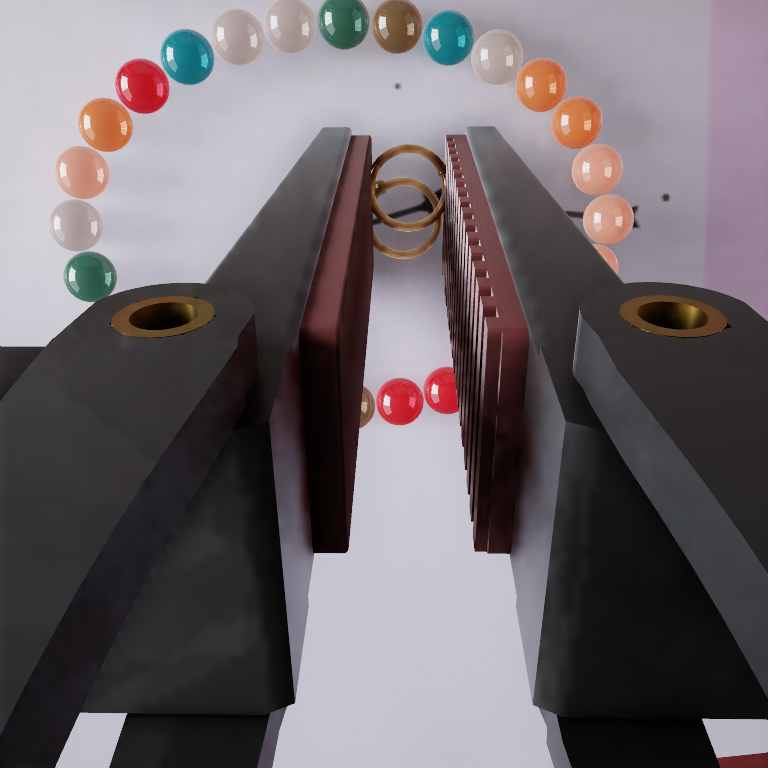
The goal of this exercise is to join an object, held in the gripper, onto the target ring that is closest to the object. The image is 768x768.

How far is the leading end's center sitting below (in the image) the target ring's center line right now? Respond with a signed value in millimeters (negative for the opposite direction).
-4.2
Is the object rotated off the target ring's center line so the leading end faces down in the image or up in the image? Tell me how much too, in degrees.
3 degrees up
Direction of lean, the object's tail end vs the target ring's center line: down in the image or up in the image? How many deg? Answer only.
3 degrees down
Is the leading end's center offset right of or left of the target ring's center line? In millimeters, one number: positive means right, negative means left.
+0.9
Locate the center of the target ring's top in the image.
(402, 216)
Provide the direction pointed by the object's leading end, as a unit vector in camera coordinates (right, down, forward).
[0.02, -0.24, 0.97]
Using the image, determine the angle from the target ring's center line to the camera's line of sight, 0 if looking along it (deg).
5
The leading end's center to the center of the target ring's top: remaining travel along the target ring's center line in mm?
Can't tell exactly when looking along the axis: probably 2 to 16 mm. A look from the side would help.
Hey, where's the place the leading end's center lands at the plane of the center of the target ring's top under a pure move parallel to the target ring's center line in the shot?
(407, 188)
